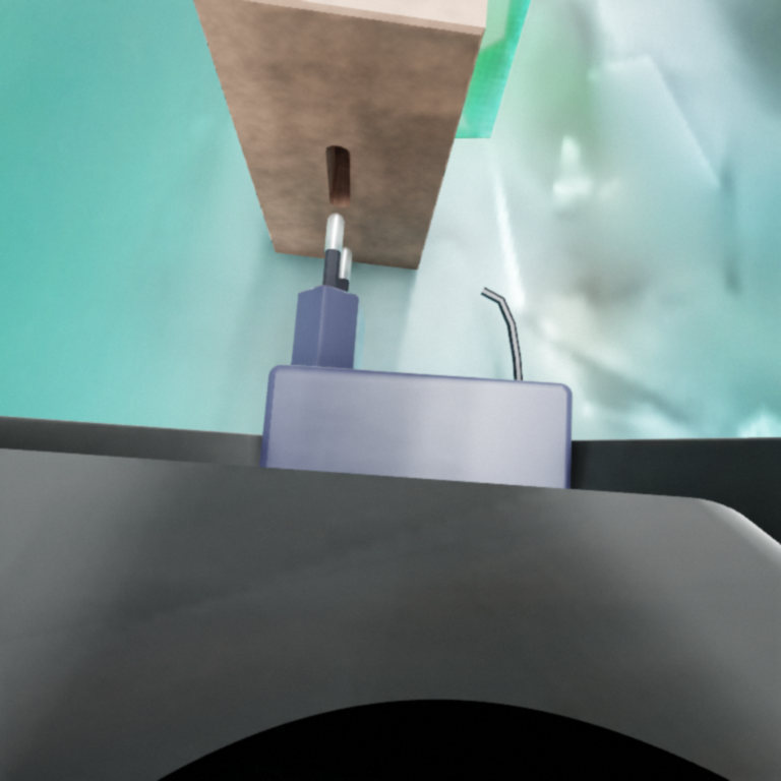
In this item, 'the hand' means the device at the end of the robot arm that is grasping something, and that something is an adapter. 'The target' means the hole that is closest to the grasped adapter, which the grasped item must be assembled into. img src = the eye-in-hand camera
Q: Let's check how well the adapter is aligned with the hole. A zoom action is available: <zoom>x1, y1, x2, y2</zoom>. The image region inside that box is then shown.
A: <zoom>140, 70, 590, 520</zoom>
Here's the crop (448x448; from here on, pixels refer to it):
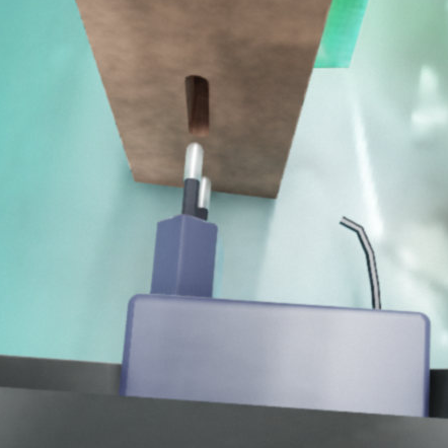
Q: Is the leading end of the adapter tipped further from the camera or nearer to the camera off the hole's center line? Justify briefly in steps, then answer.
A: If it were straight, the adapter would be seen about 61° from end-on
It's seen about 66° from end-on
Its rear end leans 66 - 61 = 5° further from the camera, so its leading end points nearer to the camera
Answer: nearer
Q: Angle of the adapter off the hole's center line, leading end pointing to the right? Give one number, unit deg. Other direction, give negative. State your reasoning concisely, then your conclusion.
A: Leading end at (200, 161)
50 mm back along its center line: (182, 364)
If it were straight, that would be at (174, 361)
The difference has a component of 9.2 px to the right
At about 4.38 px/mm, that's 9.2 / 4.38 = 2.1 mm
Its rear end leans asin(2.1 / 50) = 2° that way, so its leading end points to the left
Answer: -2
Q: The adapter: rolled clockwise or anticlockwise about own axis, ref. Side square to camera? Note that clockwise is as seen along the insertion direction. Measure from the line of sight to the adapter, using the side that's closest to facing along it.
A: anticlockwise
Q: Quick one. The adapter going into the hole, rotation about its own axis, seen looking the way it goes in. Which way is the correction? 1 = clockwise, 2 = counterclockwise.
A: 1
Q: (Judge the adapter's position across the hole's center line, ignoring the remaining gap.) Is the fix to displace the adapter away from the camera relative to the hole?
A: No
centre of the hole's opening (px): (197, 109)
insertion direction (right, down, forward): [0.10, -0.97, 0.21]
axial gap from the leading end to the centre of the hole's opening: 11.5 mm
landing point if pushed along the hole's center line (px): (205, 120)
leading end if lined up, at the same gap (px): (192, 151)
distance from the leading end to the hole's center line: 4.6 mm
